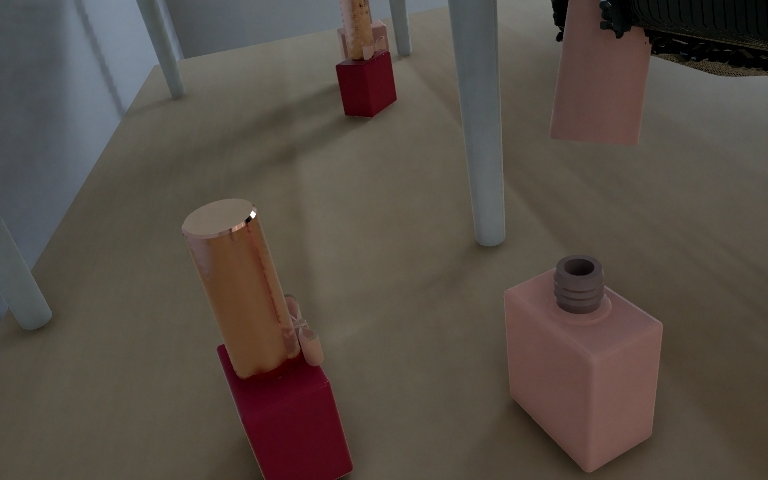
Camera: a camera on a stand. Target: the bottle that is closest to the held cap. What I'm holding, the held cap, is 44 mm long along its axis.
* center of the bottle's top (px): (578, 267)
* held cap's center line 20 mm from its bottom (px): (606, 37)
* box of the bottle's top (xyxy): [555, 254, 602, 280]
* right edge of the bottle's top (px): (603, 267)
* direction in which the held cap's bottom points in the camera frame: [-0.07, 0.98, 0.20]
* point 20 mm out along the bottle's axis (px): (580, 189)
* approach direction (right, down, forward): [0.16, 0.84, 0.52]
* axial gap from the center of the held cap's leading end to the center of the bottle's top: 30.5 mm
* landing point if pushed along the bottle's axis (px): (589, 265)
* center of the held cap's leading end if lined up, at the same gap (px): (580, 143)
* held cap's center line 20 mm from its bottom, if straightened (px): (594, 41)
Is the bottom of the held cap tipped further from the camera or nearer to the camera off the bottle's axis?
nearer
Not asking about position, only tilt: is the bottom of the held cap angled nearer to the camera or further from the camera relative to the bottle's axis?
nearer
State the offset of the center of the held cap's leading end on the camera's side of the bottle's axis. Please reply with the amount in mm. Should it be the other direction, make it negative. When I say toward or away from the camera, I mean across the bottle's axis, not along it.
-0.9
